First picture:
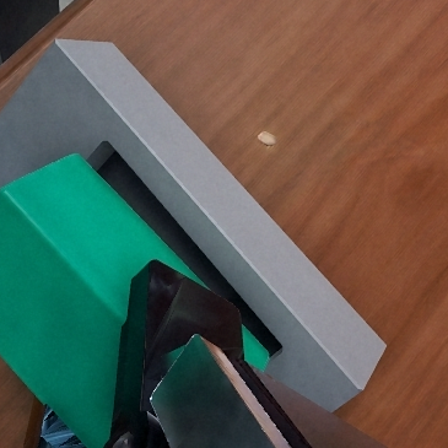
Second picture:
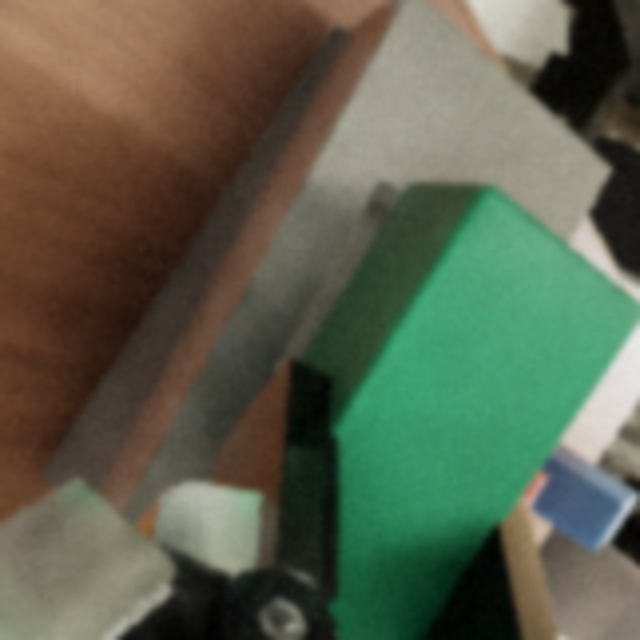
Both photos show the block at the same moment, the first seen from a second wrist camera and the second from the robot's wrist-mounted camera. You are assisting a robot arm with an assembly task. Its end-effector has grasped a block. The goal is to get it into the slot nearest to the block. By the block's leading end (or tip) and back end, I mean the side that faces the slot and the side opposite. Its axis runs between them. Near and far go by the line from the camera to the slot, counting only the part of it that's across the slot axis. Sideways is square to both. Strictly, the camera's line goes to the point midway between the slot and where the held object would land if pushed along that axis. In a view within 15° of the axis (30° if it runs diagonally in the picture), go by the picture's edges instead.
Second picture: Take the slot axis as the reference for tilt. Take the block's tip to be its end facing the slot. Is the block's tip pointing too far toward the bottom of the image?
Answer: No
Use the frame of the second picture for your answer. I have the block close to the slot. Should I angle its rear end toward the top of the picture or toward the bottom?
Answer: Top
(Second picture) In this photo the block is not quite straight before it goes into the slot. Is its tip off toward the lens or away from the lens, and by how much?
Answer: Away from the lens, 3°
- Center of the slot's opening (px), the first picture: (149, 278)
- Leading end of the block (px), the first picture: (133, 287)
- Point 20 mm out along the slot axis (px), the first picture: (103, 303)
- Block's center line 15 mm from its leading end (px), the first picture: (102, 317)
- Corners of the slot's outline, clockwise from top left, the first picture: (105, 137), (286, 349), (194, 423), (34, 219)
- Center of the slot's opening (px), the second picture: (362, 389)
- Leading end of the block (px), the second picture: (377, 396)
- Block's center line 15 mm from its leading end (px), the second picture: (407, 423)
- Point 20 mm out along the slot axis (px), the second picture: (412, 409)
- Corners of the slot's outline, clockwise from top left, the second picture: (380, 176), (514, 277), (345, 578), (196, 511)
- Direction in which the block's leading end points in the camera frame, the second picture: [-0.27, -0.35, 0.89]
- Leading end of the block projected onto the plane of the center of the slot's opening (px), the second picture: (360, 389)
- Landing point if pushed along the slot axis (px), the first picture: (148, 279)
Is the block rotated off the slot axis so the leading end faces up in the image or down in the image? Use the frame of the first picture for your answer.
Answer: Up
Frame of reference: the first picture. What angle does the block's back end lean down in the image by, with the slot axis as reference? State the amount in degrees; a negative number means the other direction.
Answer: 8
